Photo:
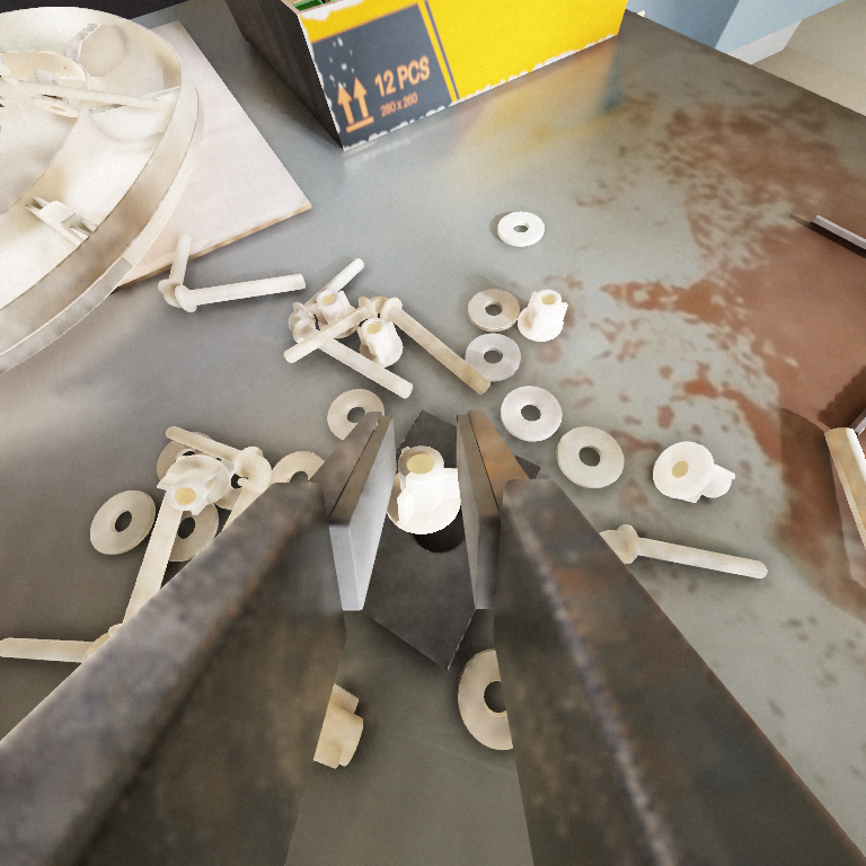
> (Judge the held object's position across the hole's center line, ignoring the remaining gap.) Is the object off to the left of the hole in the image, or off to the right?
It's off to the left.
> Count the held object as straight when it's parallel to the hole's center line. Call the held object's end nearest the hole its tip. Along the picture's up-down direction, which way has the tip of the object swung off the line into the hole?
Downward
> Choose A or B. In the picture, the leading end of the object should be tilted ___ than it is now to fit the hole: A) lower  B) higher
B
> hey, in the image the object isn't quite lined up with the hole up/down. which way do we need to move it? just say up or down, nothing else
down
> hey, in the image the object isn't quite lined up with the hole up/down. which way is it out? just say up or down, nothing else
up
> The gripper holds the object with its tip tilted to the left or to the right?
The tip is tilted to the left.
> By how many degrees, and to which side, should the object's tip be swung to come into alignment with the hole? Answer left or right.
3.3 degrees, right
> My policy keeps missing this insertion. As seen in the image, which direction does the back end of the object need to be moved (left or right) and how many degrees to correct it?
Left, 3.3 degrees
